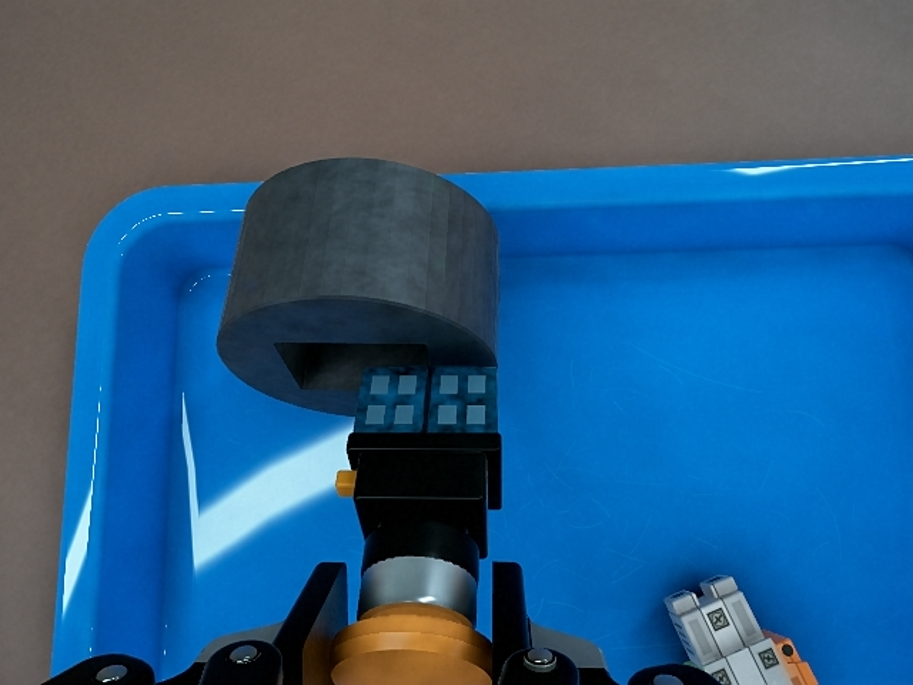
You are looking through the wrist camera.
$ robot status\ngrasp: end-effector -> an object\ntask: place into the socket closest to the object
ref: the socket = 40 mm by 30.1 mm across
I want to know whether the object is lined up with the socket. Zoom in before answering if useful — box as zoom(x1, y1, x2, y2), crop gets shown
zoom(80, 125, 640, 685)
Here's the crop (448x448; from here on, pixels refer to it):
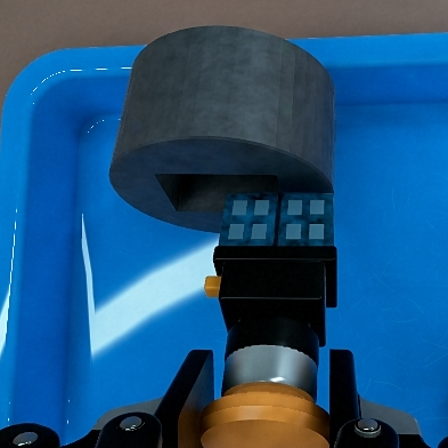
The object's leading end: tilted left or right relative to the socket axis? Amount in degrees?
2° right
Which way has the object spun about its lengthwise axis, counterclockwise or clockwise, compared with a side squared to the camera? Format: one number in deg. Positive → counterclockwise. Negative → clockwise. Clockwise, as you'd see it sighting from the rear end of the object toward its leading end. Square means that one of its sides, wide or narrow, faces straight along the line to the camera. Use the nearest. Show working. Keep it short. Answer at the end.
Across its leading end, its midline runs from [248, 207] to [318, 206]
Square to the camera, that would run from [247, 204] to [318, 209]
So it's rolled about 7° counterclockwise
So: 7
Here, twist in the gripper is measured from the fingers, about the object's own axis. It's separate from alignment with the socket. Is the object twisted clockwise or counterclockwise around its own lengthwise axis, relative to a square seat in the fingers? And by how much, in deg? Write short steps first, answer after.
Across its leading end, its midline runs from [248, 207] to [318, 206]
Square in the fingers, that would run from [248, 206] to [318, 207]
So it's rolled about 1° counterclockwise
So: 1° counterclockwise
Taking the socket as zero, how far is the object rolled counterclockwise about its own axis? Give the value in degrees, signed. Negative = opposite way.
0
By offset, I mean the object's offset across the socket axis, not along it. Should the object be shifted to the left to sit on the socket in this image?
Yes
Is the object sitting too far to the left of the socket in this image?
No
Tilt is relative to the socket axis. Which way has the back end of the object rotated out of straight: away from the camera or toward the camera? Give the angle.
Toward the camera, 17°
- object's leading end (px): [283, 206]
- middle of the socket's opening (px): [223, 194]
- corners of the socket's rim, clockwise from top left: [153, 173], [276, 174], [284, 213], [176, 211]
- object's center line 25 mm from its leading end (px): [278, 267]
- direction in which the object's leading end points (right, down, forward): [0.04, -0.72, 0.69]
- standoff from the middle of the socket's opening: 3.1 mm
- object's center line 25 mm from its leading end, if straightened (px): [278, 278]
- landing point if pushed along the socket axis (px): [283, 198]
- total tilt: 17°
